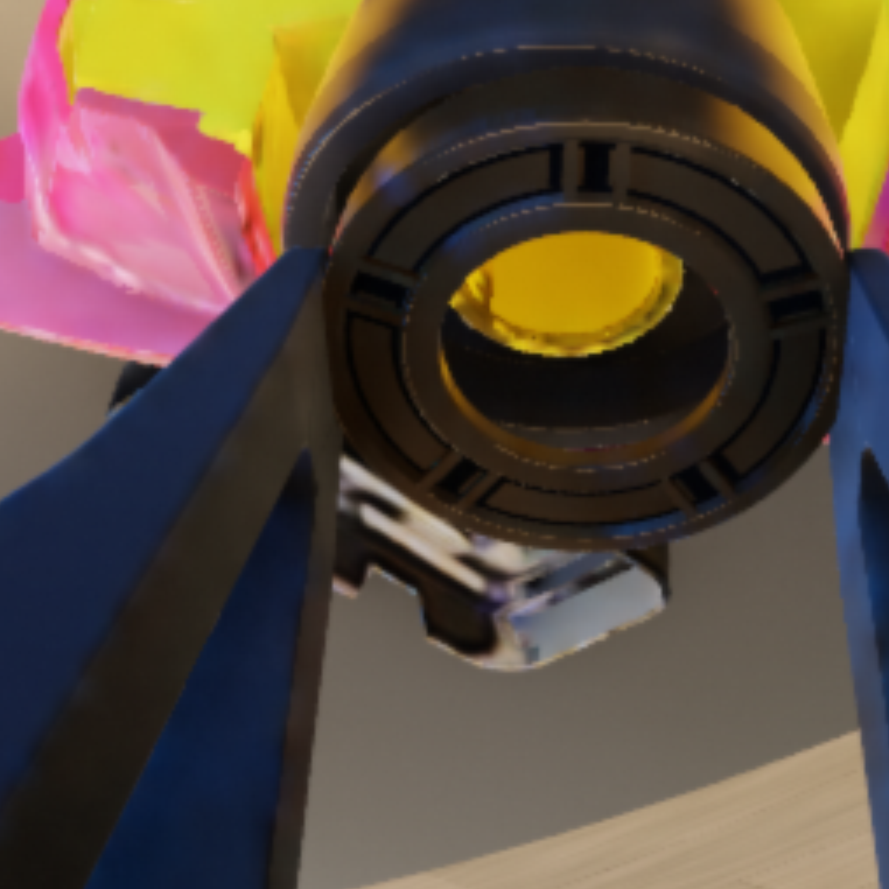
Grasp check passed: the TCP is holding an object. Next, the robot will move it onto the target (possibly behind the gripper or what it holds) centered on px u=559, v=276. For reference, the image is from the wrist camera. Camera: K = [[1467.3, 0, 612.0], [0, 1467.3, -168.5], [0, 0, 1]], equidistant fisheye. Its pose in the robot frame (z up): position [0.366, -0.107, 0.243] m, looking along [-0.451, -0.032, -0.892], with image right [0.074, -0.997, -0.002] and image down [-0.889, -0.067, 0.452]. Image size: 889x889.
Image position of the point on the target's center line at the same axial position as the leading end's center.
(557, 336)
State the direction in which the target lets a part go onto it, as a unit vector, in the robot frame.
[0.00, 0.00, -1.00]
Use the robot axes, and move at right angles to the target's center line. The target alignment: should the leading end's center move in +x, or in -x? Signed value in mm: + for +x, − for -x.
-5
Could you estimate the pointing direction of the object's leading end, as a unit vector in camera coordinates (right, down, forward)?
[-0.02, -0.27, 0.96]
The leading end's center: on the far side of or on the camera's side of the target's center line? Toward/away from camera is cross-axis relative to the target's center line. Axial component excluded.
Camera's side
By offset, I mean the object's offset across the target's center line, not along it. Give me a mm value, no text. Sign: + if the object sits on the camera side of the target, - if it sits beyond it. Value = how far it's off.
5
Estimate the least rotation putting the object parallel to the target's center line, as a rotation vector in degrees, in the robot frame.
[0, -11, 0]
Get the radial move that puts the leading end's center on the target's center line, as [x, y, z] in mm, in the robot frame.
[-5.0, 1.9, 0.0]
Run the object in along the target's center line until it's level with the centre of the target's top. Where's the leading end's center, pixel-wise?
(586, 233)
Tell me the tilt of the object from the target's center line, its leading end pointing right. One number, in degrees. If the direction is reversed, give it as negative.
-1
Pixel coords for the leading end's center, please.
(585, 292)
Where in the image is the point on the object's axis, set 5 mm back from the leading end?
(585, 330)
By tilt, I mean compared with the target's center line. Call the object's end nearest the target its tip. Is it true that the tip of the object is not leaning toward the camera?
Yes
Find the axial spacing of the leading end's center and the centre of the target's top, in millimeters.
7
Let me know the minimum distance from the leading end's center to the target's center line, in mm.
5
